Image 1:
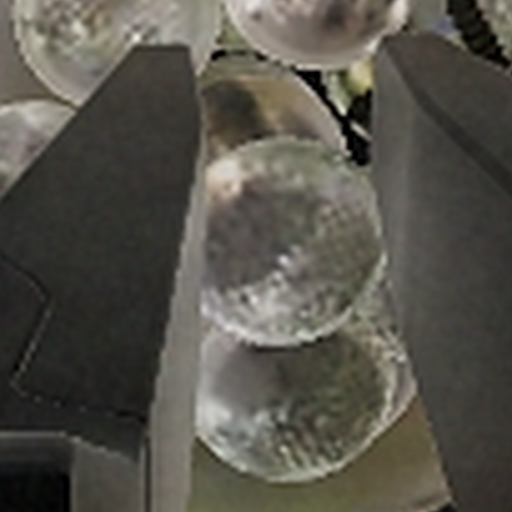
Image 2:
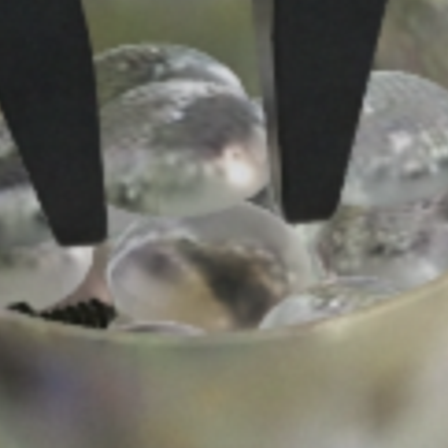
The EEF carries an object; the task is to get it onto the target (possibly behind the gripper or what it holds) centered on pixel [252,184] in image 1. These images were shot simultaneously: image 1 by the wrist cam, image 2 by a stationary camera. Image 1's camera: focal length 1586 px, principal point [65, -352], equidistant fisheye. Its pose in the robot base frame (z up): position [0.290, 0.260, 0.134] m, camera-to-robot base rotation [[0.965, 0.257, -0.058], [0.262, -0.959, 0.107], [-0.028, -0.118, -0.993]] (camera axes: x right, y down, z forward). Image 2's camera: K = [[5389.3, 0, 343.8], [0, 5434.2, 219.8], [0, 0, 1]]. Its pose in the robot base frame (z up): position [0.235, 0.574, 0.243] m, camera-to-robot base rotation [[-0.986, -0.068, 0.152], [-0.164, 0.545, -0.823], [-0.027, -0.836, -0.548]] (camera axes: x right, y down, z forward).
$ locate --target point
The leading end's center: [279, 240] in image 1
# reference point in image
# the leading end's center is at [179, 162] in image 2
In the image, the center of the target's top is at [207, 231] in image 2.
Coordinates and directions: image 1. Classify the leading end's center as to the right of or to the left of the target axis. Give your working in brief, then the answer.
Leading end at [279, 240], target at [252, 184]
Gap along the axis ≈ 4.3 mm
Pushed straight on, it lands at [273, 226]
Its miss has a component of 22.3 px to the right
Scale that way ≈ 13.3 px/mm
Offset = 22.3 / 13.3 = 1.7 mm
Final answer: Right
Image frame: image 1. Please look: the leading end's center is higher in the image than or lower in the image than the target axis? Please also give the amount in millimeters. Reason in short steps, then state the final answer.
Leading end at [279, 240], target at [252, 184]
Gap along the axis ≈ 4.3 mm
Pushed straight on, it lands at [273, 226]
Its miss has a component of 42.5 px toward the bottom of the picture
Scale that way ≈ 12.77 px/mm
Offset = 42.5 / 12.77 = 3.3 mm
Final answer: Lower, 3.3 mm
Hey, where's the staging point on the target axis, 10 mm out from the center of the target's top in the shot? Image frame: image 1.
[264, 214]
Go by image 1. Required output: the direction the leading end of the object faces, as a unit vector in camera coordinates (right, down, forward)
[0.01, 0.12, 0.99]
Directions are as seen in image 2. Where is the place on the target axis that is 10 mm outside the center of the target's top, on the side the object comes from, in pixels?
[201, 120]
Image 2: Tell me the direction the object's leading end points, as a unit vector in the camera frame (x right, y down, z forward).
[0.04, 0.83, 0.55]
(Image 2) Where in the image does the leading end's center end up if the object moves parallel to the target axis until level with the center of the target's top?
[181, 209]
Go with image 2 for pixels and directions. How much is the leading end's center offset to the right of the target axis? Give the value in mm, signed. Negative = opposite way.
-1.8
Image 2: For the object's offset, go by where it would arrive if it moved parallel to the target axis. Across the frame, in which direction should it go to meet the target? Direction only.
right
